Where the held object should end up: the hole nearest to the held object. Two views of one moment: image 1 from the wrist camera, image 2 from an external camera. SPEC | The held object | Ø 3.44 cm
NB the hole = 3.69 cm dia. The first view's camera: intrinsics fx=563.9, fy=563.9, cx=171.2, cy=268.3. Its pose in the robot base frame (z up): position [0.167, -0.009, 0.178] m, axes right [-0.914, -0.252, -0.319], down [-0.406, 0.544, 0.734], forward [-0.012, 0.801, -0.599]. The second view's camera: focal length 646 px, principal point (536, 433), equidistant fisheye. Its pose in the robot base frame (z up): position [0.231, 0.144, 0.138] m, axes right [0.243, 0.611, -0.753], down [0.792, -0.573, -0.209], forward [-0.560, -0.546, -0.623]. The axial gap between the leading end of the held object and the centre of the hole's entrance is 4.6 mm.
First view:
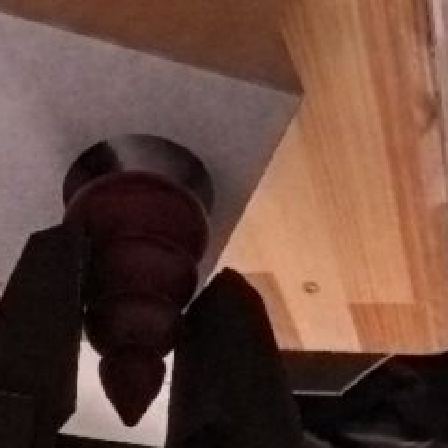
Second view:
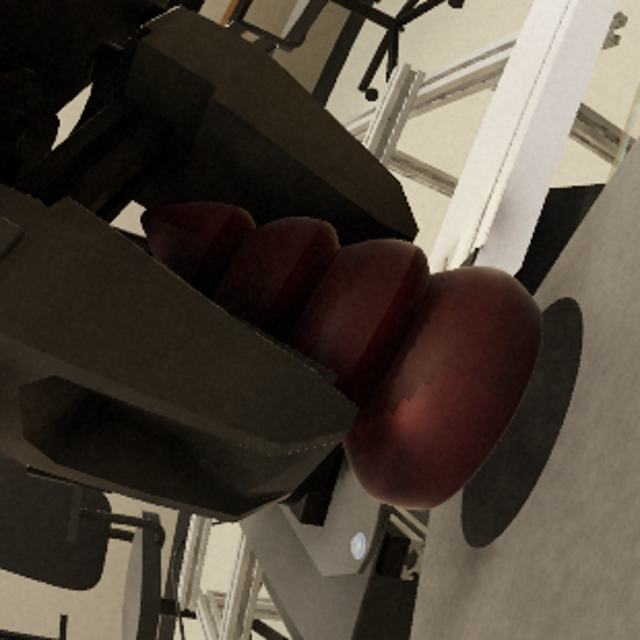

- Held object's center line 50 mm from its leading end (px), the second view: (158, 223)
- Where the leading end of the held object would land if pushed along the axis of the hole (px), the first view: (137, 198)
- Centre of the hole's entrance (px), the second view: (514, 419)
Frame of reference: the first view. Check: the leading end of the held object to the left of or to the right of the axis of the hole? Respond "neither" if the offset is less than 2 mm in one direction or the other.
neither
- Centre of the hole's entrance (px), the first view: (139, 199)
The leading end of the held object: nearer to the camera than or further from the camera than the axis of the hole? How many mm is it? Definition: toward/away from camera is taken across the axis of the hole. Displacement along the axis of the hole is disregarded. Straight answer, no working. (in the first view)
0 mm
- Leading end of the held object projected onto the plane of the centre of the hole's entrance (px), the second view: (514, 422)
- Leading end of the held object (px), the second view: (484, 410)
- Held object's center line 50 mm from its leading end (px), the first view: (131, 413)
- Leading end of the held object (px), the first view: (137, 211)
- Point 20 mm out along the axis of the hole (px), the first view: (138, 257)
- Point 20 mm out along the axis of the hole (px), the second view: (379, 366)
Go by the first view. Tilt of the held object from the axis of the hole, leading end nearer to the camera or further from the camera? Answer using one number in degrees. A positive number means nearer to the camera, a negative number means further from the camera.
9
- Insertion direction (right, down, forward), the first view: [-0.03, -0.72, 0.69]
